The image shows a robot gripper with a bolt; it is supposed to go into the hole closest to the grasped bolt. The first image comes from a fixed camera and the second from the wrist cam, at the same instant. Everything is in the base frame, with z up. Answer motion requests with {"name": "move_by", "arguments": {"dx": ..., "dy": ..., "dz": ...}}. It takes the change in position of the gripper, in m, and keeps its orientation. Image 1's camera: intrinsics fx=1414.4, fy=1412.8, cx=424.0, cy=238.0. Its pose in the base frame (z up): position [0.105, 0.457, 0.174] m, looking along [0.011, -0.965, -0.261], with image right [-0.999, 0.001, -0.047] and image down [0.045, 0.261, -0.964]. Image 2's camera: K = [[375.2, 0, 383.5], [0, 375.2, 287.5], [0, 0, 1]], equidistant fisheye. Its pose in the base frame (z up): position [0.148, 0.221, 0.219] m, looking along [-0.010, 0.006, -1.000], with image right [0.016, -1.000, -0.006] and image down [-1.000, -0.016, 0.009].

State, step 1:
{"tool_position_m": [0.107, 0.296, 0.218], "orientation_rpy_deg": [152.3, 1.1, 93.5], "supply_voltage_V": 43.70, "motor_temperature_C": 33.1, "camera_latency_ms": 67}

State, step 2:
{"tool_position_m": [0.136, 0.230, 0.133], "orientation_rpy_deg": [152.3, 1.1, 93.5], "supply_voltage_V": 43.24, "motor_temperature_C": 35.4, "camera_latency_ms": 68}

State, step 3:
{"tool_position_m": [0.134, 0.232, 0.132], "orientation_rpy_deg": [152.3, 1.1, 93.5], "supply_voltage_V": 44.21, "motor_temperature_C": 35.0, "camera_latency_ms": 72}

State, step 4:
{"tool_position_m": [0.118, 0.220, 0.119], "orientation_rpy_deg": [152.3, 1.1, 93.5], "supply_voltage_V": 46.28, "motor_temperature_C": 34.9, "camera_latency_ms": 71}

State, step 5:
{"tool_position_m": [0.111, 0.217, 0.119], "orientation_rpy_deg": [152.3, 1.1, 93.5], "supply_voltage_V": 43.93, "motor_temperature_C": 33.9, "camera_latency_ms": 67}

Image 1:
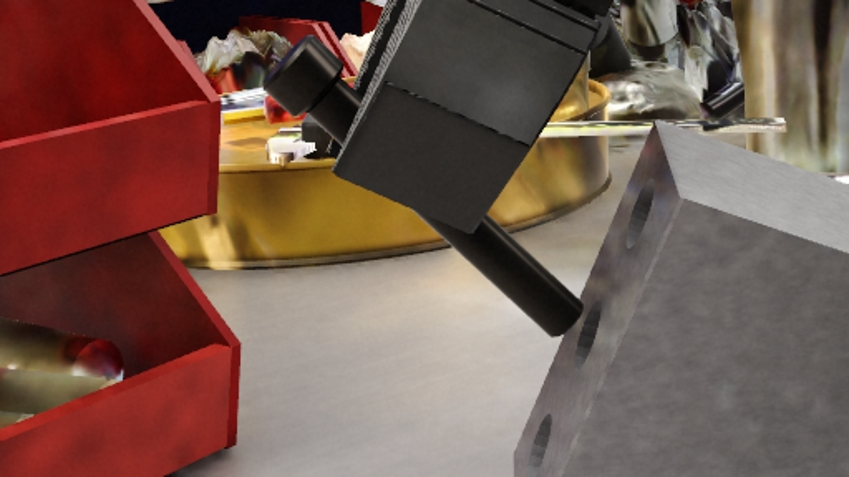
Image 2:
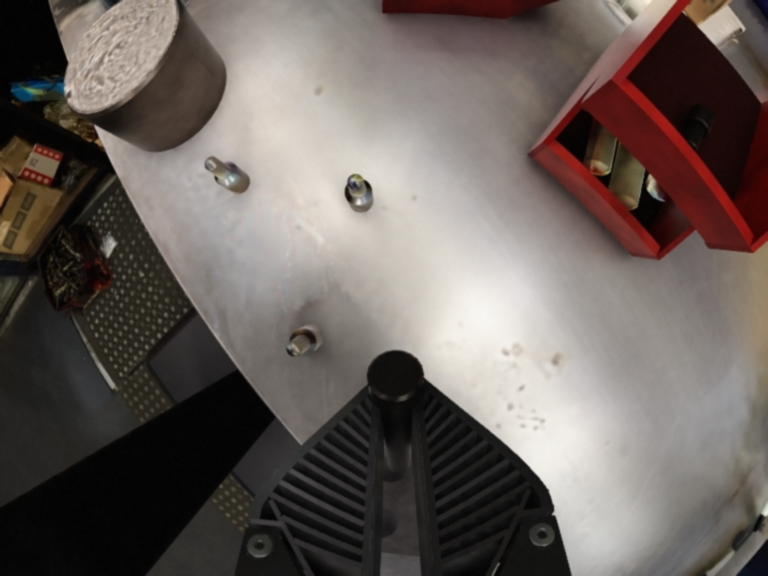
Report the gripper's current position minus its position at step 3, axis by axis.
[-0.023, -0.015, -0.013]

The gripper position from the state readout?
[0.111, 0.217, 0.119]
